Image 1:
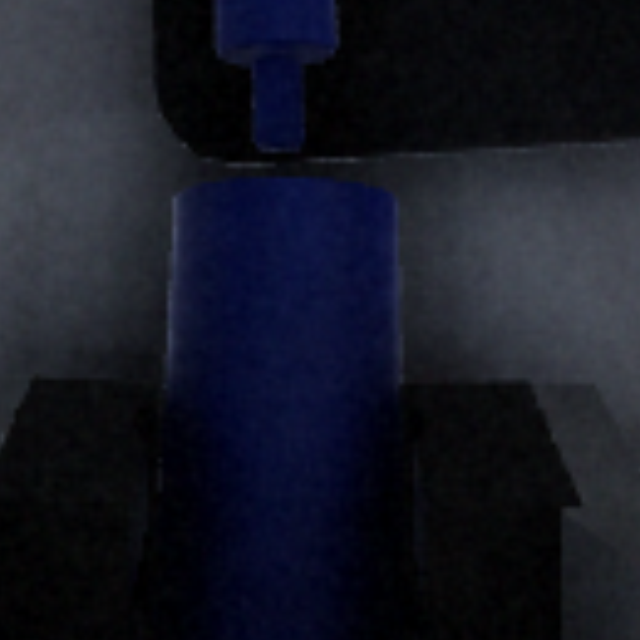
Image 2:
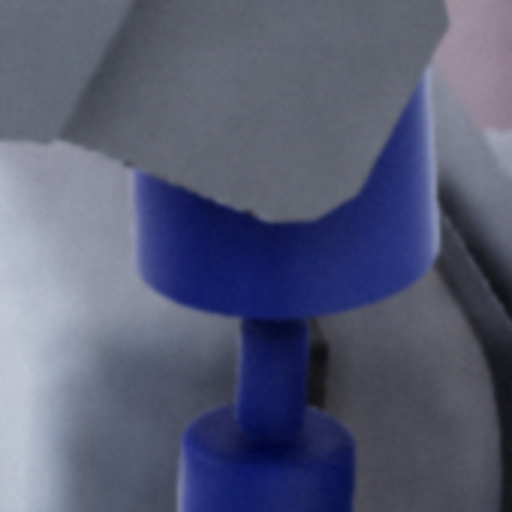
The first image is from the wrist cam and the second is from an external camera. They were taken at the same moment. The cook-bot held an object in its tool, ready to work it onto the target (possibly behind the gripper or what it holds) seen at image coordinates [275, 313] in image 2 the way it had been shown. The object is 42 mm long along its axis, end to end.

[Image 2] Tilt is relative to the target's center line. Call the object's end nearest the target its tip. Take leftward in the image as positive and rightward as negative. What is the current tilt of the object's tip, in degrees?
-6°
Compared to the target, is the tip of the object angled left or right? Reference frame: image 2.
Right.
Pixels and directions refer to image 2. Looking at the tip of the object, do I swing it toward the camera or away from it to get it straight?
Toward
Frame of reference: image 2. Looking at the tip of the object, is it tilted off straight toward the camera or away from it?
Away
